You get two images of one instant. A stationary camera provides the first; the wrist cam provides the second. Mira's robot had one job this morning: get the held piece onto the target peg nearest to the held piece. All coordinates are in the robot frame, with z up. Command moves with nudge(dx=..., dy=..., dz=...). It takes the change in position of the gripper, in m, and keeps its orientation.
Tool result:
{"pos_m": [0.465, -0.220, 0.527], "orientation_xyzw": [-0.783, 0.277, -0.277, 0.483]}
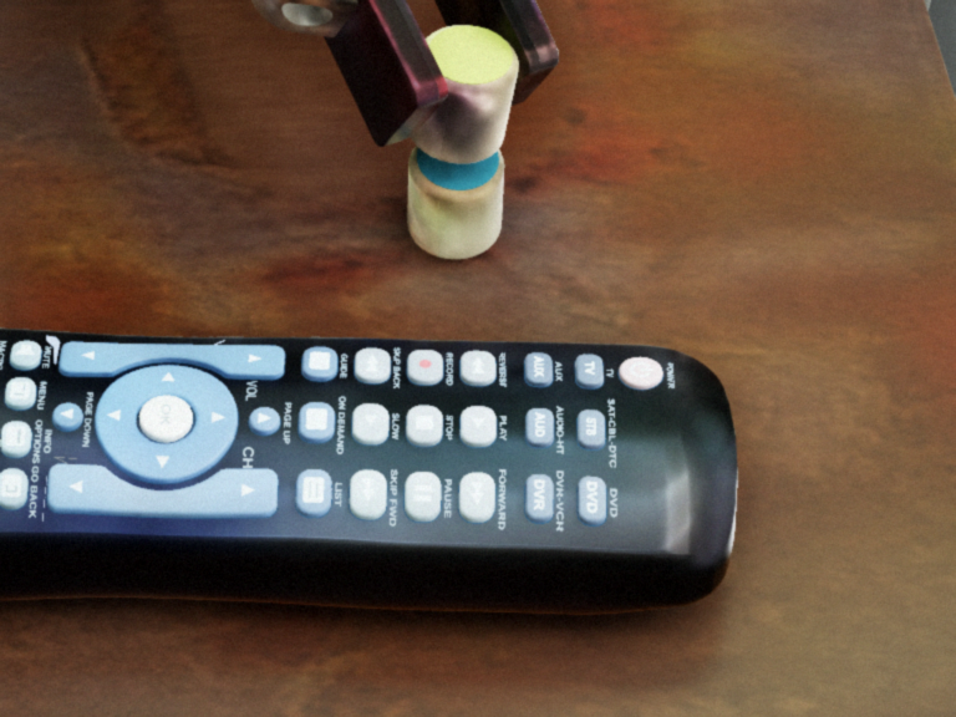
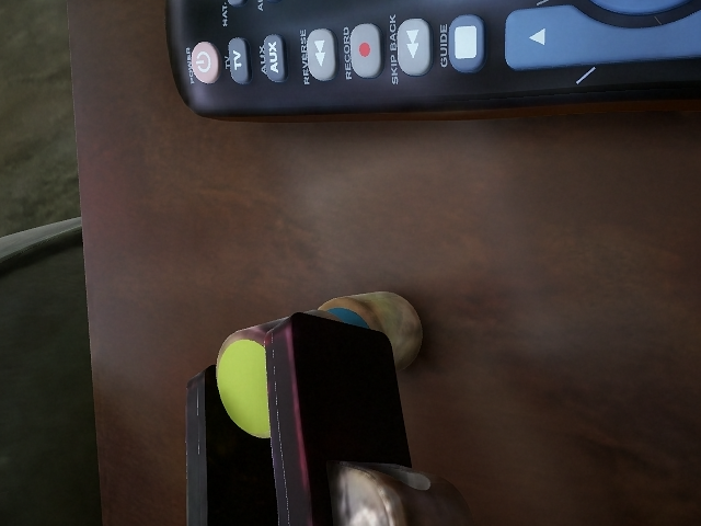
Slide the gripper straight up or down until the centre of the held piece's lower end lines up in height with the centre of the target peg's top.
nudge(dx=0.000, dy=0.000, dz=-0.007)
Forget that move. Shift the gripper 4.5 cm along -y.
nudge(dx=0.000, dy=-0.045, dz=0.000)
